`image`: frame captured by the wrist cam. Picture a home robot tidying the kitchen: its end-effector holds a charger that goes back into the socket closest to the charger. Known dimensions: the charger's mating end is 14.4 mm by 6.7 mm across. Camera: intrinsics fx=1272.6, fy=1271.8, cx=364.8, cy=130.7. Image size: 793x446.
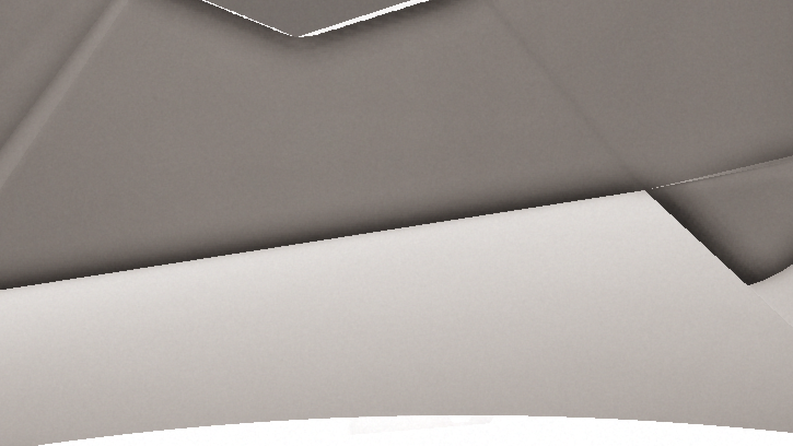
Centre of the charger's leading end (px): (391, 426)
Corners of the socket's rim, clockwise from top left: (336, 385), (491, 371), (494, 423), (331, 436)
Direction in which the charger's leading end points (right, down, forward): [0.03, 0.96, 0.27]
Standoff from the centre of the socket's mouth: 2.0 mm
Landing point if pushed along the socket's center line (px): (394, 443)

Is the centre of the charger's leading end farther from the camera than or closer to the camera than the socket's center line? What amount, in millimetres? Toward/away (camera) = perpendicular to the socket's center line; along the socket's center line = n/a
Closer, 5.3 mm

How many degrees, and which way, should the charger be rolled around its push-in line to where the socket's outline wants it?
16° clockwise.

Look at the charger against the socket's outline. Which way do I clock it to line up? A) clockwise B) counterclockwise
A

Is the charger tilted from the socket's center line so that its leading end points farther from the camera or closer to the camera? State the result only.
Closer

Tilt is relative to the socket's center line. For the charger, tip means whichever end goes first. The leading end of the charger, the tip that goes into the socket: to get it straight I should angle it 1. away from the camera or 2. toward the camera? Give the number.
1

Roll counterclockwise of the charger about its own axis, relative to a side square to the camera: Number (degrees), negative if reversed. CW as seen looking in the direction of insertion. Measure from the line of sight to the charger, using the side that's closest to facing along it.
12

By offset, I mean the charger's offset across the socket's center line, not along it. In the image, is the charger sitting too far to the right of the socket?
No

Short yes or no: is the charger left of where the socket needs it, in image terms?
Yes

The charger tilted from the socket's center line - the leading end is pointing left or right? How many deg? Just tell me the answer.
Left, 7 degrees

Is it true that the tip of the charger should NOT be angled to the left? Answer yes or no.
yes
